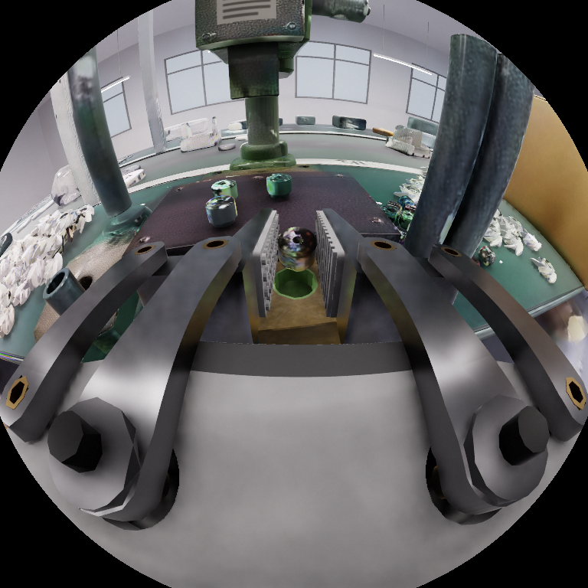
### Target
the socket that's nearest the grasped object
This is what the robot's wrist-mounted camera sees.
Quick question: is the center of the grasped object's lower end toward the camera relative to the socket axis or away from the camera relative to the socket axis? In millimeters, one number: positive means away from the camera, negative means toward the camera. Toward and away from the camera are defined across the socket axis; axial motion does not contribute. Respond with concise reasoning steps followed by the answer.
Leading end at (297, 261), socket at (295, 281)
Gap along the axis ≈ 4.2 mm
Pushed straight in, it lands at (297, 267)
Its miss has a component of 14.3 px away from the camera
Scale that way ≈ 1.36 px/mm
Offset = 14.3 / 1.36 = 10.5 mm
Answer: 10.5
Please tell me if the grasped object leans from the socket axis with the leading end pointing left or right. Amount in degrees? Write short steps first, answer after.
Leading end at (297, 261)
10 mm back along its center line: (297, 249)
If it were straight, that would be at (297, 246)
The difference has a component of 0.0 px left
At about 2.05 px/mm, that's 0.0 / 2.05 = 0.0 mm
Its upper end leans asin(0.0 / 10) = 0° that way
Answer: 0 degrees
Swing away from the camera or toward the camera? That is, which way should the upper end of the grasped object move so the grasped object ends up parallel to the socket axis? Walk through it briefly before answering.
Leading end at (297, 261)
10 mm back along its center line: (297, 249)
If it were straight, that would be at (297, 246)
The difference has a component of 2.6 px toward the camera
At about 1.25 px/mm, that's 2.6 / 1.25 = 2.1 mm
Its upper end leans asin(2.1 / 10) = 12° that way, so its leading end points away from the camera
Answer: Away
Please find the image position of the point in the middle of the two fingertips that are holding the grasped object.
(297, 232)
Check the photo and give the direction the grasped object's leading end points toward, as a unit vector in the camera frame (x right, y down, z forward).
[0.00, 0.47, 0.88]
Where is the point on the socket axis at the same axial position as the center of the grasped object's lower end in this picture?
(295, 275)
